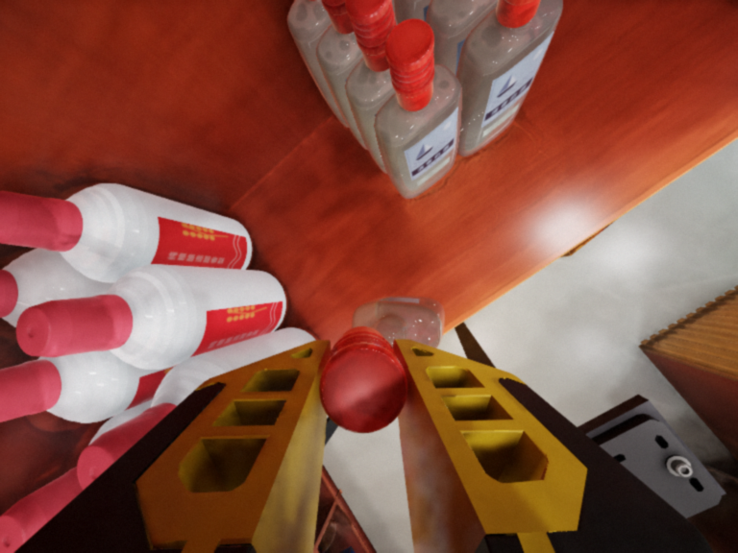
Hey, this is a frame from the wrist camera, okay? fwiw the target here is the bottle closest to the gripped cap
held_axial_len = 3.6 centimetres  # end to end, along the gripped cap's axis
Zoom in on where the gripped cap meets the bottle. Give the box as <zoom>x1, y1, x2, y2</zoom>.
<zoom>250, 250, 440, 440</zoom>
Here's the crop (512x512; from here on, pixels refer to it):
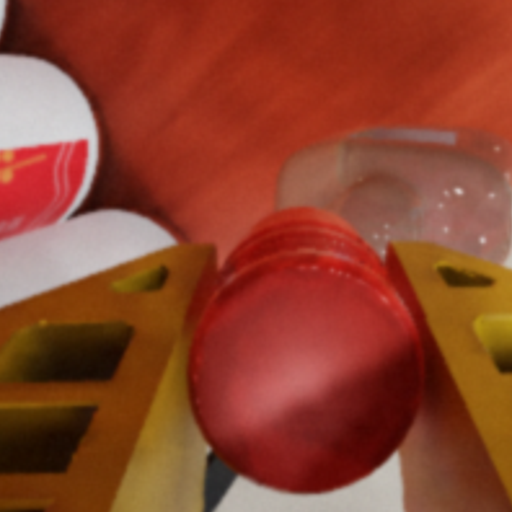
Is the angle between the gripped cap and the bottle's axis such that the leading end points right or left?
Left
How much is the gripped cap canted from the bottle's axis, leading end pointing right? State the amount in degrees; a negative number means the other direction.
-16
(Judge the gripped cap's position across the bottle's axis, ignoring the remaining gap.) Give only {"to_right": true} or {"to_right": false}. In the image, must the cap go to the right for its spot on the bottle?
{"to_right": true}
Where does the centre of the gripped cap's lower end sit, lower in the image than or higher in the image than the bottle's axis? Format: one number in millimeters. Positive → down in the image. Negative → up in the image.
-2
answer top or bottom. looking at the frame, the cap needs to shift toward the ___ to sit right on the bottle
bottom
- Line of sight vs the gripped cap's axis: 14°
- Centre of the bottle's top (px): [355, 247]
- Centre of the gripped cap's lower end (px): [302, 279]
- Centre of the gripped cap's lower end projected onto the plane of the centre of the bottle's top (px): [346, 236]
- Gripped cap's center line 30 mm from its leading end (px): [305, 353]
